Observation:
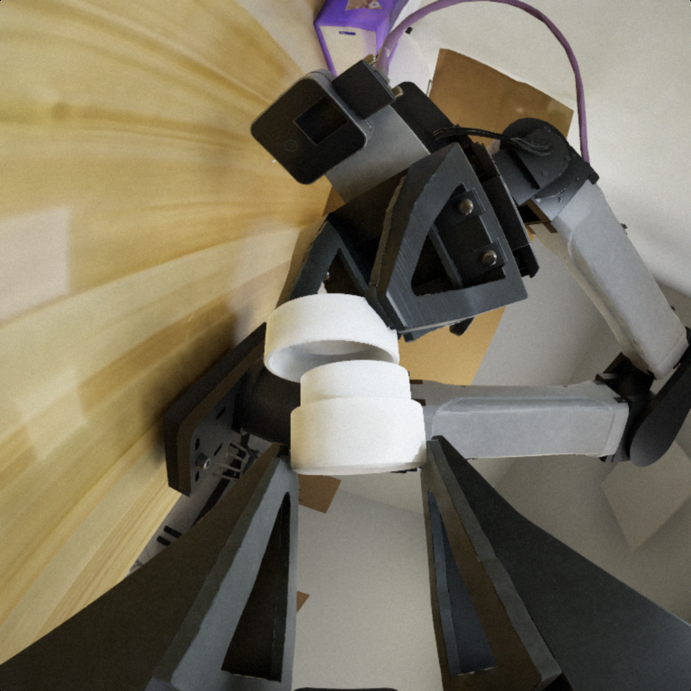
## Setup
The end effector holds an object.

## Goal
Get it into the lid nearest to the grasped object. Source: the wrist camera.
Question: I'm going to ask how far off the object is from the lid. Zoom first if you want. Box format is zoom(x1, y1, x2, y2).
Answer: zoom(190, 250, 470, 530)
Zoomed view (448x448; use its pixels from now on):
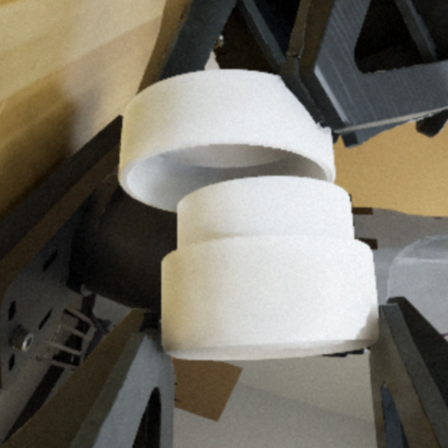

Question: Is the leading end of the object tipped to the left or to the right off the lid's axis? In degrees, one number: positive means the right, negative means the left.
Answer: -1

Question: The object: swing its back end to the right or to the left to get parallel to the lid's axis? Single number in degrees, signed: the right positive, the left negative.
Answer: -1

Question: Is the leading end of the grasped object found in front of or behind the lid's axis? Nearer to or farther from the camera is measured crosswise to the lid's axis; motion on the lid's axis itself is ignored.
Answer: Behind

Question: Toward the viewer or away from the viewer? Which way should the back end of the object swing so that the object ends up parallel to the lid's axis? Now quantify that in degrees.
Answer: Away, 1°
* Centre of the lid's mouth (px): (226, 185)
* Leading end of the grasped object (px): (263, 208)
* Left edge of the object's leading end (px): (177, 212)
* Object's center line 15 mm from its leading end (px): (268, 297)
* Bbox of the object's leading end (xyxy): [177, 176, 349, 232]
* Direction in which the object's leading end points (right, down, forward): [-0.05, -0.91, 0.41]
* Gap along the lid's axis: 1.5 mm
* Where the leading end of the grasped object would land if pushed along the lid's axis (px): (263, 200)
